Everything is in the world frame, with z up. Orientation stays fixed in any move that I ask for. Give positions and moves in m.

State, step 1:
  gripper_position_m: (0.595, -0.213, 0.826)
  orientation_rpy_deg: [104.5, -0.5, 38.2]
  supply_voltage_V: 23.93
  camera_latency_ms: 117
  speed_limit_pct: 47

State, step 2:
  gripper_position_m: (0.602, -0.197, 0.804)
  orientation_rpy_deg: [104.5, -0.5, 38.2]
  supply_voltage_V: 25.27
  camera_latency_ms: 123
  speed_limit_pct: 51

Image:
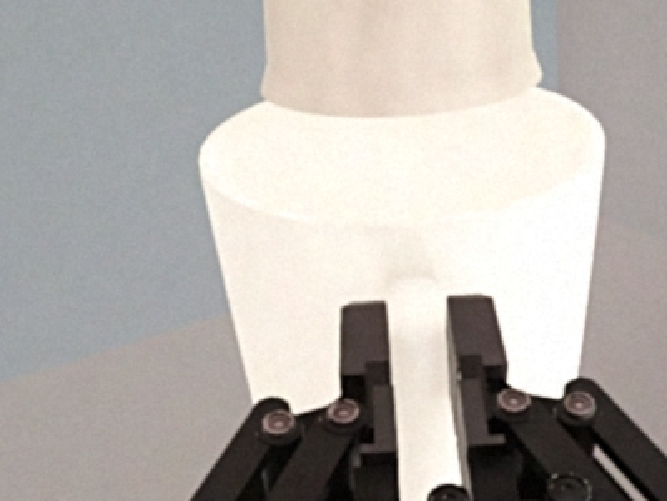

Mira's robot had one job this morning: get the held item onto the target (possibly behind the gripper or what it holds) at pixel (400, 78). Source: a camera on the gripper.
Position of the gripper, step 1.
(0.595, -0.213, 0.826)
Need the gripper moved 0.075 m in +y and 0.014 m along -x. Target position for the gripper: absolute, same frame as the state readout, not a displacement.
(0.588, -0.122, 0.804)
